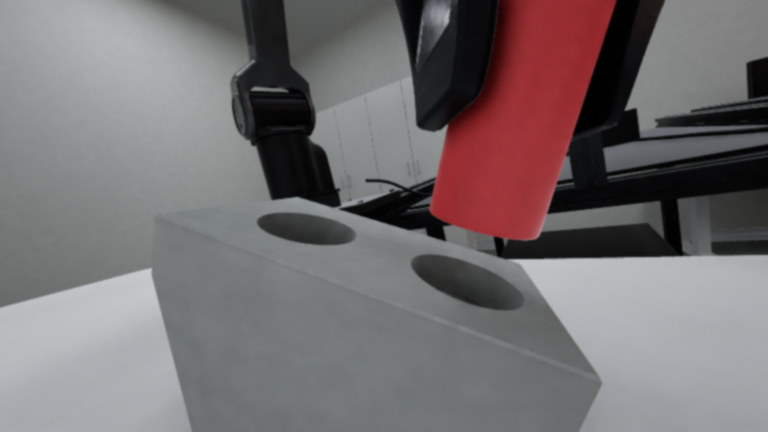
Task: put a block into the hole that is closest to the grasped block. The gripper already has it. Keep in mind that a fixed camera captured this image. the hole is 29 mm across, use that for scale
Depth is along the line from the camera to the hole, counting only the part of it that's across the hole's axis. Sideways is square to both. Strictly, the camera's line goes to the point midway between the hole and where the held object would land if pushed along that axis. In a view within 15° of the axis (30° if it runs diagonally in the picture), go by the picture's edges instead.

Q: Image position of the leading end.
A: (480, 222)

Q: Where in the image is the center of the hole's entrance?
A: (464, 277)

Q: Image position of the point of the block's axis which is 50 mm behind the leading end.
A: (538, 8)

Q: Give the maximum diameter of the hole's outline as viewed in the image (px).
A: 120 px

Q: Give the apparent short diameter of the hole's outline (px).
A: 38 px

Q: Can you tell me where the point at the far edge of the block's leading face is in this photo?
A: (482, 214)

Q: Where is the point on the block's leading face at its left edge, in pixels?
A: (430, 209)

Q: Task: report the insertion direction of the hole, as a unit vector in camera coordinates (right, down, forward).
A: [-0.23, 0.95, 0.21]

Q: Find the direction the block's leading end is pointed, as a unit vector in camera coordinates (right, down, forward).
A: [-0.17, 0.96, 0.24]

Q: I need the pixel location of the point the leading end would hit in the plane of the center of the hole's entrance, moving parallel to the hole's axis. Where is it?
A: (464, 271)

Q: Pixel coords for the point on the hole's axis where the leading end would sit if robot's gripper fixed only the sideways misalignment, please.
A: (481, 225)

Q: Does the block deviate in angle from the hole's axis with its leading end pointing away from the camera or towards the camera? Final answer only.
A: Away

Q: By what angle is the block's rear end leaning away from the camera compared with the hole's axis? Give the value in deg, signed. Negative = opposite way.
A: -3

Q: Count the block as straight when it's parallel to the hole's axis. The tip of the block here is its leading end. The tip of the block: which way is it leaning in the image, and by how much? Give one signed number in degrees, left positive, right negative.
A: -2°

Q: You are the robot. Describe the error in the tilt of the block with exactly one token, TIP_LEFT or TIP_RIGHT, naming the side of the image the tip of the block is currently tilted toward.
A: TIP_RIGHT

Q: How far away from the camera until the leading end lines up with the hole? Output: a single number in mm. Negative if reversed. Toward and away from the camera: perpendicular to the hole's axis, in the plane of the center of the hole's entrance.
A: -4.7

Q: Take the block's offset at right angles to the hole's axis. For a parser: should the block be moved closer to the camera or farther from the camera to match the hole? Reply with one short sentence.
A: It should be moved closer to the camera.
